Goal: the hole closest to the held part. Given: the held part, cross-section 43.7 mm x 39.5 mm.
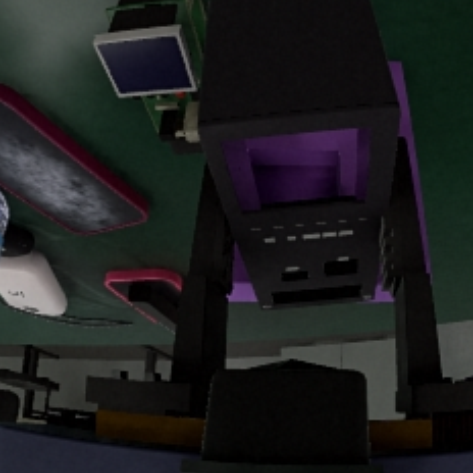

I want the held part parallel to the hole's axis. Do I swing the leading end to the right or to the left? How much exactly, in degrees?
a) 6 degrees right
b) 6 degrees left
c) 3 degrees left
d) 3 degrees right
b
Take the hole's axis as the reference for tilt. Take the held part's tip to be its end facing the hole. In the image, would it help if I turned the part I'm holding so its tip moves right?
No
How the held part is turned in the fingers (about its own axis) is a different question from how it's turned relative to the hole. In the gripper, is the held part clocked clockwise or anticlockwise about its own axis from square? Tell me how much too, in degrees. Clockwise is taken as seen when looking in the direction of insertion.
5 degrees anticlockwise
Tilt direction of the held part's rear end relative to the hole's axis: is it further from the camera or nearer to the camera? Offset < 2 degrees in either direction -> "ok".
Further
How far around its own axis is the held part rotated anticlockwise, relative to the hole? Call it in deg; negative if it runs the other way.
4
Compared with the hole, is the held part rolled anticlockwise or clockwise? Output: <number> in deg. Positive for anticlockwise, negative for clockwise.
4
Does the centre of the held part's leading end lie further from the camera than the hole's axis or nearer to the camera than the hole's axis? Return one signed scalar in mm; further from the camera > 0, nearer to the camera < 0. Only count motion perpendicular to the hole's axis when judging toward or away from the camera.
-25.4
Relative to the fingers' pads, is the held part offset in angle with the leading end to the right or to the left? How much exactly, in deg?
0 degrees
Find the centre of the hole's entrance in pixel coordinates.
(290, 195)
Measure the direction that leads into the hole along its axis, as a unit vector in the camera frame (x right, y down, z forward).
[-0.04, 0.49, 0.87]
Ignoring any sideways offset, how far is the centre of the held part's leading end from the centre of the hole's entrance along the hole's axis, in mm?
4.8 mm
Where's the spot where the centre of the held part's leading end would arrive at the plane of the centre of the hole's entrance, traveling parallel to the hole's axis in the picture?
(311, 256)
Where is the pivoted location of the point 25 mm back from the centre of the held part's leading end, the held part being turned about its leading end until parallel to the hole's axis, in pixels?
(316, 220)
